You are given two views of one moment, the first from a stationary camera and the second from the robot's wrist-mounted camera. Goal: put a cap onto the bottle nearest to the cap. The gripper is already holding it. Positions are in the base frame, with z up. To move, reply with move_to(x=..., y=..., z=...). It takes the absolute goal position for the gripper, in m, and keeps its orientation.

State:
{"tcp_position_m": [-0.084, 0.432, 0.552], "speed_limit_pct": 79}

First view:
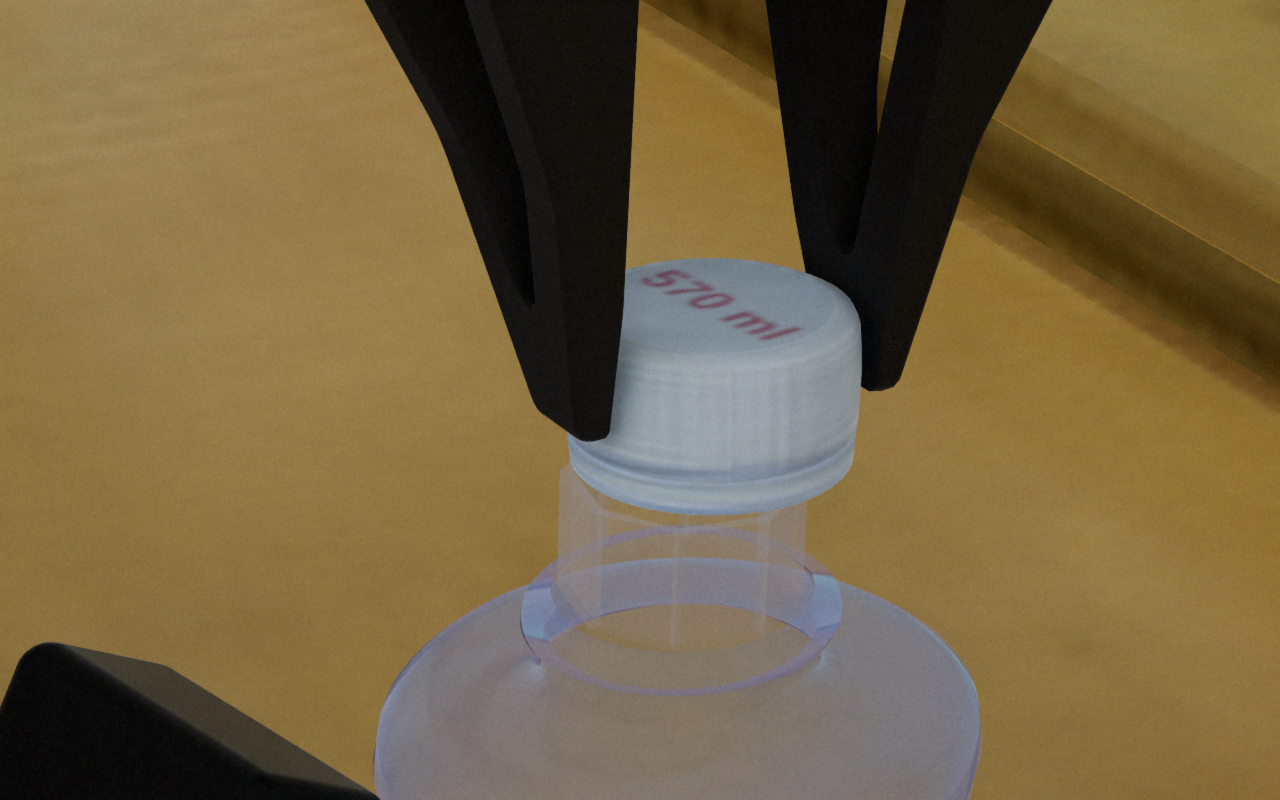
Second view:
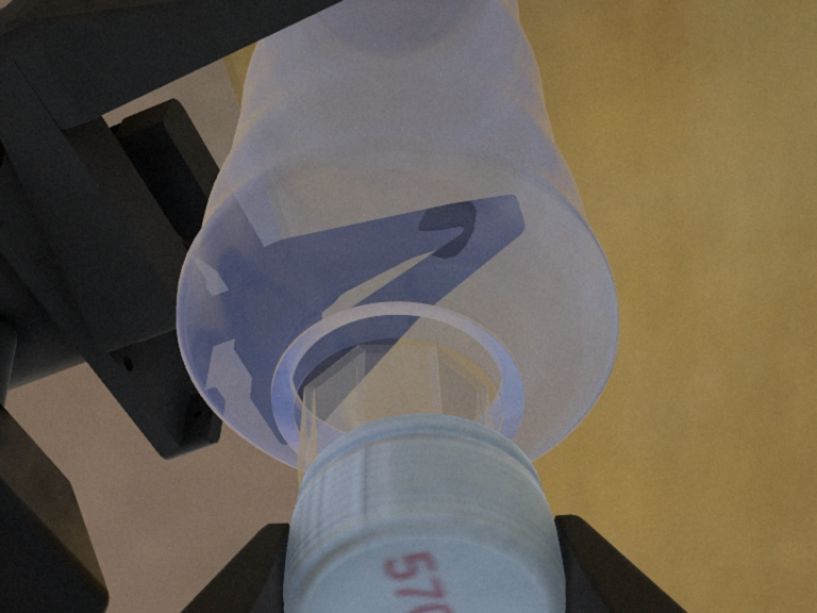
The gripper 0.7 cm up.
move_to(x=-0.084, y=0.432, z=0.559)
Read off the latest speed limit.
79%
